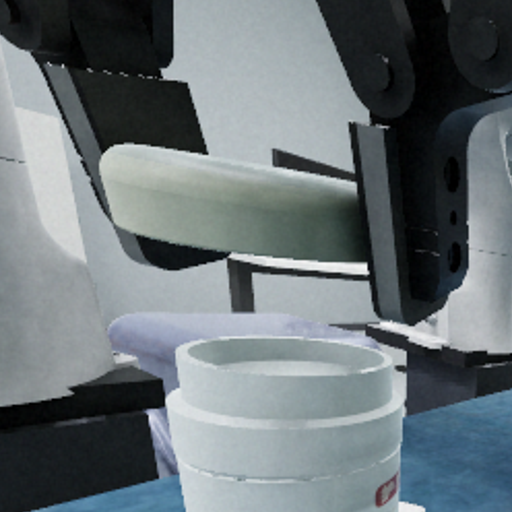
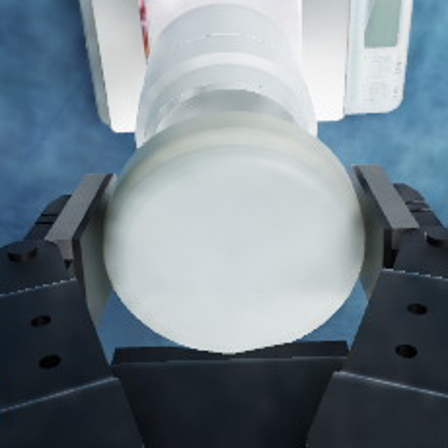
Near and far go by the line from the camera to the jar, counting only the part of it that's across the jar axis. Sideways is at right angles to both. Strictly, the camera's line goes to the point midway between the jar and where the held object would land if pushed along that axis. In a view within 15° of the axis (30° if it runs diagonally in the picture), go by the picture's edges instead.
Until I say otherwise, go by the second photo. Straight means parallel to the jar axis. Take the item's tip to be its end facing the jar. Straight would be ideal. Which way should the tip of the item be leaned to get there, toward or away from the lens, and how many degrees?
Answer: Toward the lens, 6°
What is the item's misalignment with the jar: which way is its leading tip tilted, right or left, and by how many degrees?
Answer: Right, 2 degrees
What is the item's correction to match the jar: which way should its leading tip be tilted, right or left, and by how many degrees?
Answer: Left, 2 degrees
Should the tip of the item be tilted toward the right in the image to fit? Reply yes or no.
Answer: no
